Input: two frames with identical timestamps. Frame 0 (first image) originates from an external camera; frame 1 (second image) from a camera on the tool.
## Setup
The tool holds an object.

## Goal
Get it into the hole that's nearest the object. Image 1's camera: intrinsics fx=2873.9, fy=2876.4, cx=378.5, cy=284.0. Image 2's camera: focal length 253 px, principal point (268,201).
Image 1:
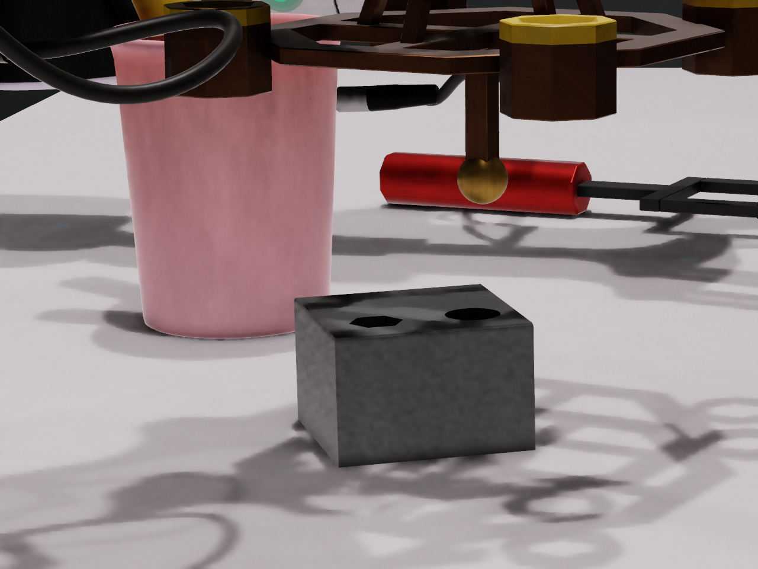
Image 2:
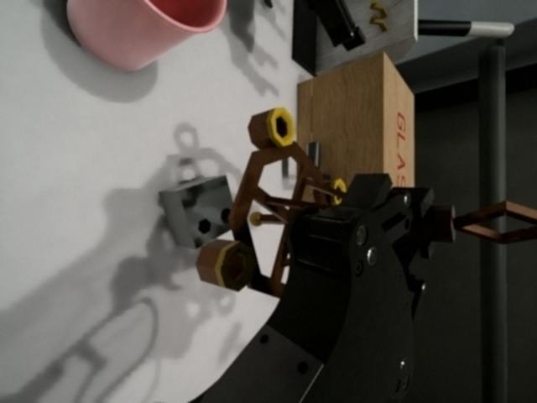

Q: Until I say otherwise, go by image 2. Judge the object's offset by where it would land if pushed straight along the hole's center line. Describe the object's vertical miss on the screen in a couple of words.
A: Too far down

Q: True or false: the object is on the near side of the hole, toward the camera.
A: False
